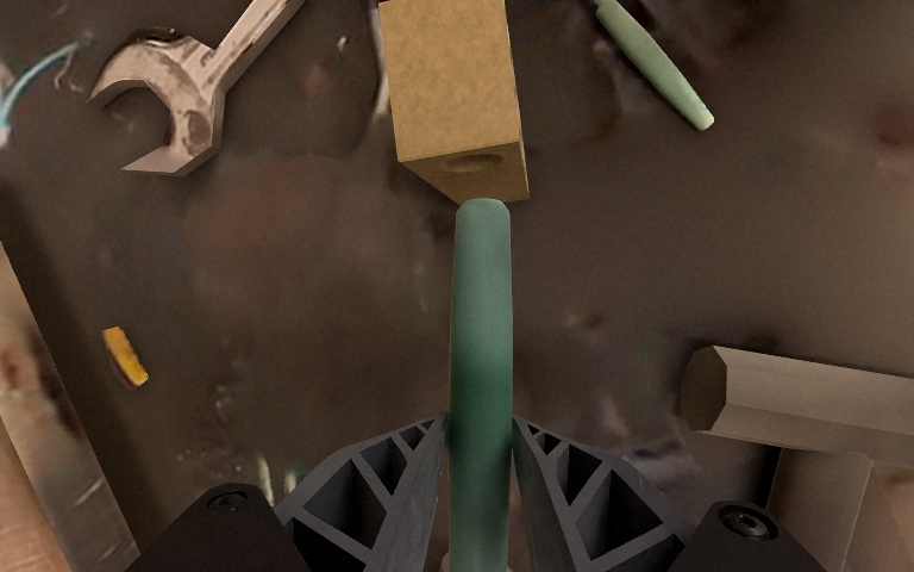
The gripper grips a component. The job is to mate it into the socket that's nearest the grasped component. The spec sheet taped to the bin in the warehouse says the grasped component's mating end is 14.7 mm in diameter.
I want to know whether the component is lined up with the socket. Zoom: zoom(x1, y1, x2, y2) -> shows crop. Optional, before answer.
zoom(350, 40, 650, 340)
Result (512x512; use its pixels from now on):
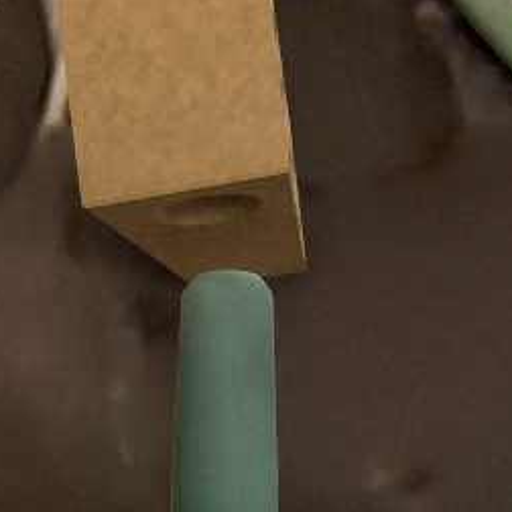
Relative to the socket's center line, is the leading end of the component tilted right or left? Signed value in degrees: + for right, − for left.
8
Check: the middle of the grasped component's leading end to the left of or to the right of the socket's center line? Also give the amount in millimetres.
2 mm right
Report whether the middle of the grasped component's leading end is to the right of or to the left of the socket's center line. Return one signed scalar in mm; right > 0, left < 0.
2
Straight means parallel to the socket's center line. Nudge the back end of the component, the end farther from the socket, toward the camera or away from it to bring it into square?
Away from it
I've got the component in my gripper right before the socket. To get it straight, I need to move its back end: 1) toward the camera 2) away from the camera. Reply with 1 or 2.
2
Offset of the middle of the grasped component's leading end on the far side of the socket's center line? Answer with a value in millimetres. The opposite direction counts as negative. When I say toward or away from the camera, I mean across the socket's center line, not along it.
2
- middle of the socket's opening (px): [206, 210]
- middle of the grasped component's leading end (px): [227, 273]
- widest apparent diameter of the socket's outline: 111 px
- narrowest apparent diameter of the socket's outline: 27 px
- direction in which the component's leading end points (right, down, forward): [0.02, -1.00, 0.09]
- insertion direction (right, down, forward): [-0.12, -0.99, -0.03]
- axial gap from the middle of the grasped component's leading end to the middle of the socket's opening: 9 mm
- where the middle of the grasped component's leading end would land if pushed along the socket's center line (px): [220, 211]
